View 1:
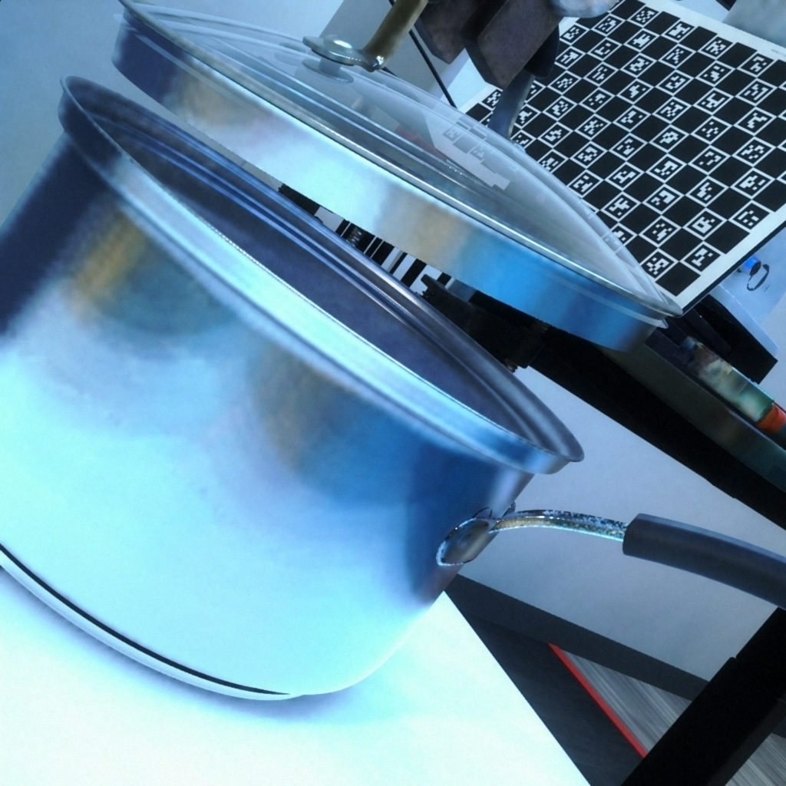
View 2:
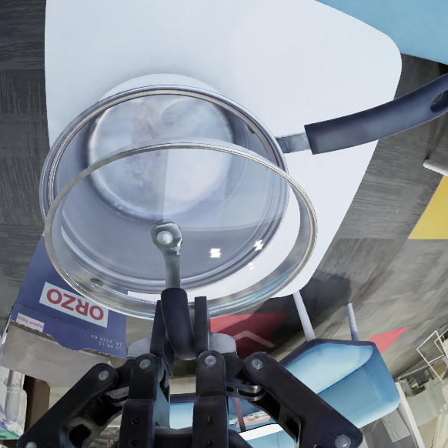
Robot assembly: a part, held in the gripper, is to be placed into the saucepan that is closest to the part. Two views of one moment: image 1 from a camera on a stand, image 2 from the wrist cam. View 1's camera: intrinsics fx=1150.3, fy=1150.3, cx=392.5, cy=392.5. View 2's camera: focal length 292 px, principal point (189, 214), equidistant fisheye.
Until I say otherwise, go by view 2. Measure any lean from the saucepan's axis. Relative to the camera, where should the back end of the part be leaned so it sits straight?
Toward the camera
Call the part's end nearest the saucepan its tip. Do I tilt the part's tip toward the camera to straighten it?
No.
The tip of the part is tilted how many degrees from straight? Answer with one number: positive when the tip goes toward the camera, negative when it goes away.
+7.3°
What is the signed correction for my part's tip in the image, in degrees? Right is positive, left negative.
-3.0°
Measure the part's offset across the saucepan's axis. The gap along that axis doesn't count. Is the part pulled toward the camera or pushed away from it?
pushed
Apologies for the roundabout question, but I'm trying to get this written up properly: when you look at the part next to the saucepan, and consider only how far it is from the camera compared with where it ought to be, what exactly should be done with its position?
Move it closer to the camera
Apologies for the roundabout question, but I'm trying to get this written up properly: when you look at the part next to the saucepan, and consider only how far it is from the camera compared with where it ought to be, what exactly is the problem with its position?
It's too far from the camera
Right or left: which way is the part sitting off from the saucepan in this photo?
right
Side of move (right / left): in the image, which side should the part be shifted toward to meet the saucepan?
Left
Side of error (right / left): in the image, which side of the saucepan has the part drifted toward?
Right
